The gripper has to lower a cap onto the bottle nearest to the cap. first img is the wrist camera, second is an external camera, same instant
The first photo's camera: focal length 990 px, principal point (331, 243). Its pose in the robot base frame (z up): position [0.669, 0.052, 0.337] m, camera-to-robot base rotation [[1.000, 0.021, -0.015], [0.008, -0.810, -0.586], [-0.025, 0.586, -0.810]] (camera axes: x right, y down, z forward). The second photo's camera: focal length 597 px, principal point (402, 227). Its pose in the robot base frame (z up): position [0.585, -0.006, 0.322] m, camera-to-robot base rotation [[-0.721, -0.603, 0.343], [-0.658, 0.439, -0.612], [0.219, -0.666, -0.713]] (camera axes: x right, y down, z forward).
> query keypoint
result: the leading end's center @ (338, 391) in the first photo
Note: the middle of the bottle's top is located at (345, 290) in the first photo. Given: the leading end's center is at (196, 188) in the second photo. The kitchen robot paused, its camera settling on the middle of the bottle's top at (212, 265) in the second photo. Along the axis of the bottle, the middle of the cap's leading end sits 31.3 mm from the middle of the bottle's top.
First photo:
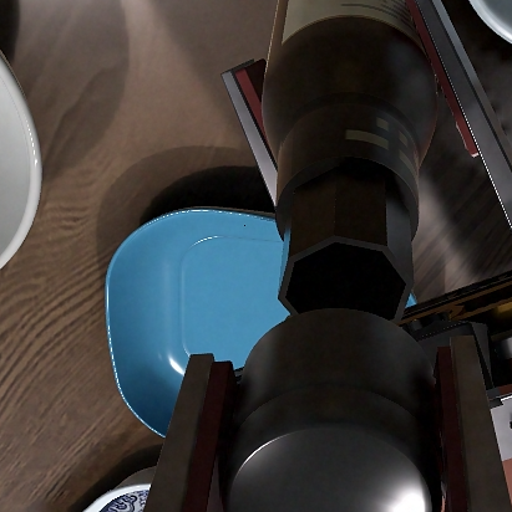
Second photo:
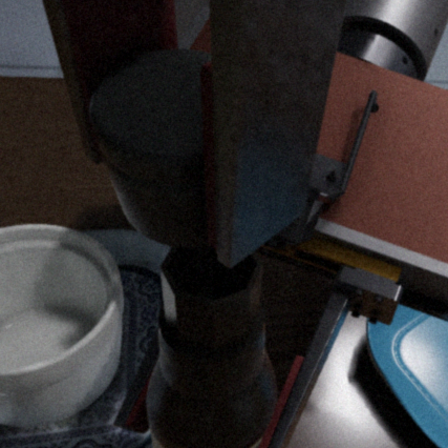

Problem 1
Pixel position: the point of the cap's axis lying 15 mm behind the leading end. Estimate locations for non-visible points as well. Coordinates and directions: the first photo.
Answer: (334, 452)

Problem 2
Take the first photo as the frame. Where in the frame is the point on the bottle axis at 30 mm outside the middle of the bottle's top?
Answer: (342, 405)

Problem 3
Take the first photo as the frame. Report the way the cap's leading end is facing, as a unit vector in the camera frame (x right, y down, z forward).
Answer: [0.04, -0.46, 0.89]

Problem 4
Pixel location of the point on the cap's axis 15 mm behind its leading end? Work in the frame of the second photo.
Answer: (186, 141)

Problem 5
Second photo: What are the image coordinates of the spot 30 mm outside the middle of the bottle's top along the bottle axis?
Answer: (211, 183)

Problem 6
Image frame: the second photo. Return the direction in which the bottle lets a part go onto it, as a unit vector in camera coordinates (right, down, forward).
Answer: [-0.22, 0.67, 0.71]

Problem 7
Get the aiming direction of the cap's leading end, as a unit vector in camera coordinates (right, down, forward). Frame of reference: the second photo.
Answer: [-0.13, 0.58, 0.80]

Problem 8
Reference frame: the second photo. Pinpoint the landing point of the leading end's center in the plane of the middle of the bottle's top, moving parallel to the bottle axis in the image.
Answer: (200, 275)

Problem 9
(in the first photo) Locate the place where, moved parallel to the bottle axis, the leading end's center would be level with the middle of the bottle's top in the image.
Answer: (341, 272)

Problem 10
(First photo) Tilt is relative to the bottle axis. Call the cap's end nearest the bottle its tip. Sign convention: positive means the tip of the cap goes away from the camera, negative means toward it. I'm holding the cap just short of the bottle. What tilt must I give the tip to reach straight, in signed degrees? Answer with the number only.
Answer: -9

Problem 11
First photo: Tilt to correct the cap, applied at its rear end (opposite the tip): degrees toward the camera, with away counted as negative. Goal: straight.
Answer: -9°

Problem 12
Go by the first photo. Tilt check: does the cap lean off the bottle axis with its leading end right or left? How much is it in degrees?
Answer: 1° right

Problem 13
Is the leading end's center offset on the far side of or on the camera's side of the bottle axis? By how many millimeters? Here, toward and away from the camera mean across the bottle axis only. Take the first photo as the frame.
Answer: 4.3 mm to the camera's side

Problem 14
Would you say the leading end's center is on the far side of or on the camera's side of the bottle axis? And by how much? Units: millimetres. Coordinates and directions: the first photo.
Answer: 4.3 mm to the camera's side

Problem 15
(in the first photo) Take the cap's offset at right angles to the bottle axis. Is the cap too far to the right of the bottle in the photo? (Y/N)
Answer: N

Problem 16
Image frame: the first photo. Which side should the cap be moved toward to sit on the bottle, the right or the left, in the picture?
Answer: right

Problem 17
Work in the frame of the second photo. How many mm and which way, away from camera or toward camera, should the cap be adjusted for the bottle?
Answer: 3.1 mm away from the camera.

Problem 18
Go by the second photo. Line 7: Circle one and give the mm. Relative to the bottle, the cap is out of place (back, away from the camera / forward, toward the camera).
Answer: Forward, toward the camera, 3.1 mm

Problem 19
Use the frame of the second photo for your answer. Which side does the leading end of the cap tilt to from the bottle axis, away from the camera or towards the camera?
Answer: away
